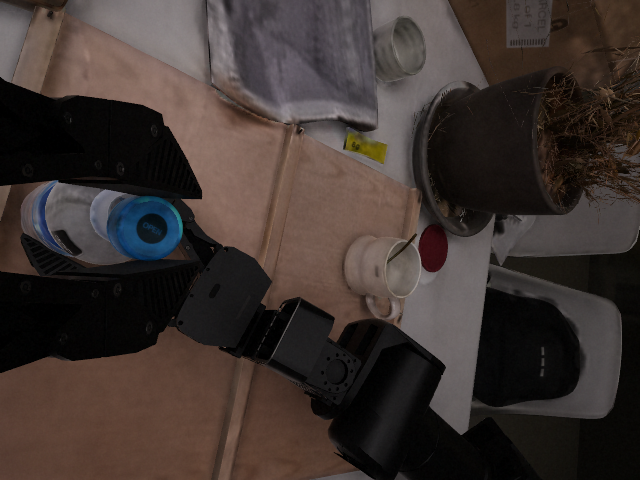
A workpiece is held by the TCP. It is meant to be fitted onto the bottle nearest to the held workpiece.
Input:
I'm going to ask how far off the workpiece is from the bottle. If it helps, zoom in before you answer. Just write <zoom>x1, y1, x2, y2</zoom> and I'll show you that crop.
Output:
<zoom>60, 140, 210, 290</zoom>
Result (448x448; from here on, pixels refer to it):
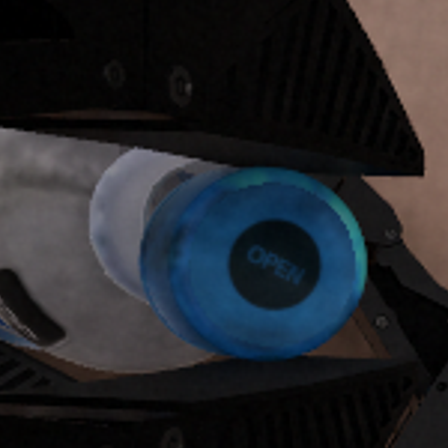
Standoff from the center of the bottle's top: 30.5 mm
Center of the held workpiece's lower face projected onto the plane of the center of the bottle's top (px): (184, 259)
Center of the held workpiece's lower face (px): (240, 261)
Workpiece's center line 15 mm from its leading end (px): (271, 264)
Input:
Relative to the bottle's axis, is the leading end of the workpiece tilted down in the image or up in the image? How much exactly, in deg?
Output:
Up, 0.9 degrees
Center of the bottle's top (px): (210, 223)
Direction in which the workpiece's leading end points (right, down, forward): [-0.65, -0.05, 0.76]
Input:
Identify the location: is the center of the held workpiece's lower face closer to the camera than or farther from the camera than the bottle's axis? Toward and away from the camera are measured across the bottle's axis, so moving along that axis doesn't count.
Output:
Closer
